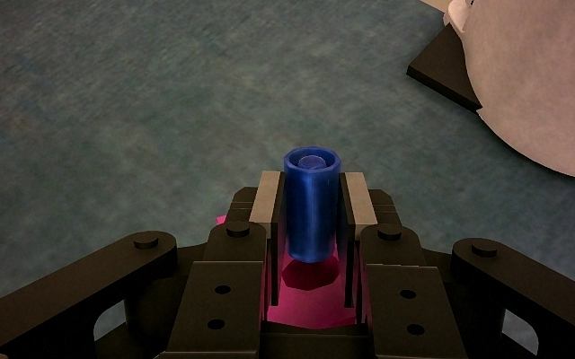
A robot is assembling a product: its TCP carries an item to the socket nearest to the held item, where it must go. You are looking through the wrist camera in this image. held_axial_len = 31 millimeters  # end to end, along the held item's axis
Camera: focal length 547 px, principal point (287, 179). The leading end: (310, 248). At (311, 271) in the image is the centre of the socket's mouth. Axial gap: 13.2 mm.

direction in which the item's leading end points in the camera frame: [0.00, 0.87, 0.48]
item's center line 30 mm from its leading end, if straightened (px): (292, 160)

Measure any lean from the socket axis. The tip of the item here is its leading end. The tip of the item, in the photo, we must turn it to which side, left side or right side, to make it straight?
right

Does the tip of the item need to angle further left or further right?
Further right

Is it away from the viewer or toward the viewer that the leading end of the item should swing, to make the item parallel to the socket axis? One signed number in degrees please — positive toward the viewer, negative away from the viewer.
5
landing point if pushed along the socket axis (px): (317, 282)

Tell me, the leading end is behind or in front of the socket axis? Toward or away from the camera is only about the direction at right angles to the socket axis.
in front

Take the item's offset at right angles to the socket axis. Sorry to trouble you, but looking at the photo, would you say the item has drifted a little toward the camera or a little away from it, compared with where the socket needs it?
toward
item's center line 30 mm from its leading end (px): (312, 161)
